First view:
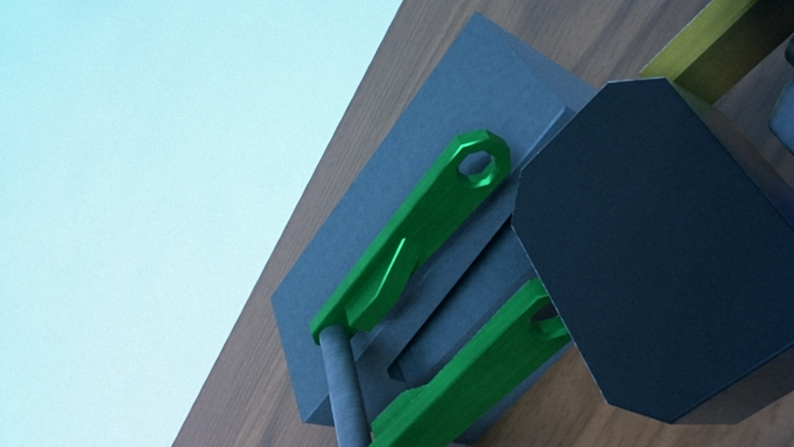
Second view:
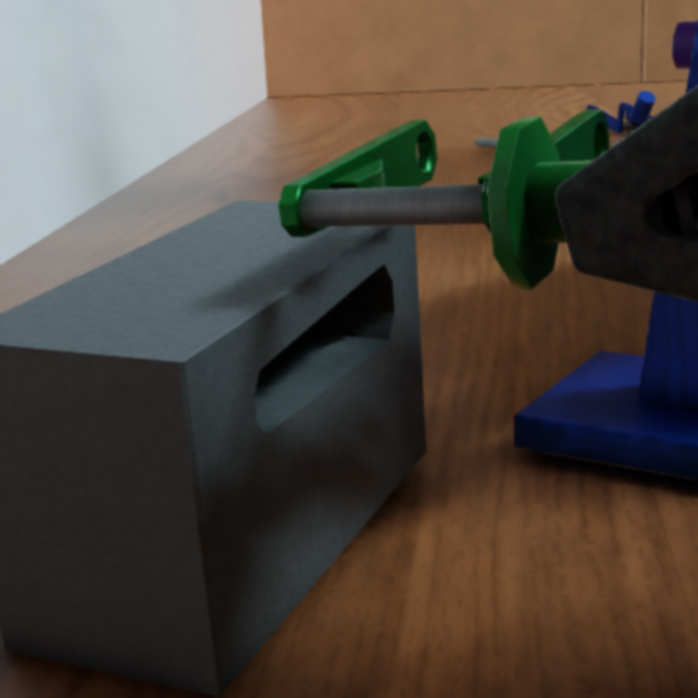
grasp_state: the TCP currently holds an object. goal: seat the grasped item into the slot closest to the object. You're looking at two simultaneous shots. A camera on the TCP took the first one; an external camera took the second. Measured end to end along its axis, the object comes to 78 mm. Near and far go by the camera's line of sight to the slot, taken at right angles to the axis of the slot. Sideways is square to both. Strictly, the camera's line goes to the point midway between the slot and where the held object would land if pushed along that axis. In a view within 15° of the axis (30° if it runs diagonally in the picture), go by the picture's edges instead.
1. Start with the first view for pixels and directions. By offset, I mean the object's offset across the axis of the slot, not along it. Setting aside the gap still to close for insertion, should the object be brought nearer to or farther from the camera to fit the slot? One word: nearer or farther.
farther

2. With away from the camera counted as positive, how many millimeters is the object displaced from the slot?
-34.7 mm

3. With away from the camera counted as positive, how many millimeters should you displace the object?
34.7 mm

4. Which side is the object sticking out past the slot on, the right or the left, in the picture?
left

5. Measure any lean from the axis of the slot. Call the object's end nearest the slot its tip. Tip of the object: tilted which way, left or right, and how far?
5° to the right

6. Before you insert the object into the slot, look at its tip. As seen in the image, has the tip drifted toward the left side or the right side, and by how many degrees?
The right side, 5 degrees

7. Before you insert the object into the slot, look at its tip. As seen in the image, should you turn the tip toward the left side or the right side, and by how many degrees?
The left side, 5 degrees
